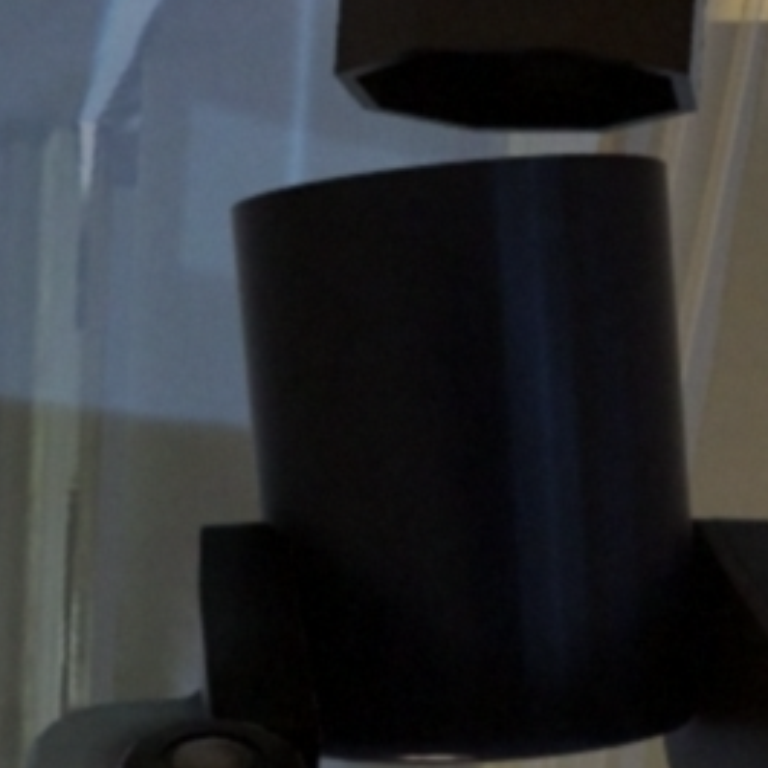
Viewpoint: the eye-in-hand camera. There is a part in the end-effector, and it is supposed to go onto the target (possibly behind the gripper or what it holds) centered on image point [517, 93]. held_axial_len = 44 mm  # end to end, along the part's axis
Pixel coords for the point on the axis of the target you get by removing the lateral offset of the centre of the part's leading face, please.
[511, 183]
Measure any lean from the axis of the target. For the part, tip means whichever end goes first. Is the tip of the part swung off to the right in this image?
No.
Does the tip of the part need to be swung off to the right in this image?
Yes.
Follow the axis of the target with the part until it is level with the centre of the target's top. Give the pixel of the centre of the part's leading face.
[451, 100]
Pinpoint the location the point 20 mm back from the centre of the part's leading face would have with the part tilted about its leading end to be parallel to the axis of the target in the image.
[427, 437]
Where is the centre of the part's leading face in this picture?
[445, 187]
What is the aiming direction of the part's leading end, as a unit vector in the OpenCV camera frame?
[-0.09, -0.99, -0.05]
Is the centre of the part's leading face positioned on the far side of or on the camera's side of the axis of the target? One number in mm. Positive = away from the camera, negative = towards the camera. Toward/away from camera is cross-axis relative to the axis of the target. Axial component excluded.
3.0
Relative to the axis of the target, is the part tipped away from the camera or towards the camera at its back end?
Away
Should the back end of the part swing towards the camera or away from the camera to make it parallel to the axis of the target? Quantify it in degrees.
5° towards
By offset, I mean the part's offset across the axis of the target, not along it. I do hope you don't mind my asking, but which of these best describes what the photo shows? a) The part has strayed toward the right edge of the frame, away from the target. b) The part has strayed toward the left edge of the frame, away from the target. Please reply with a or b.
b
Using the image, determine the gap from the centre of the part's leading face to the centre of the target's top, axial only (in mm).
7.0
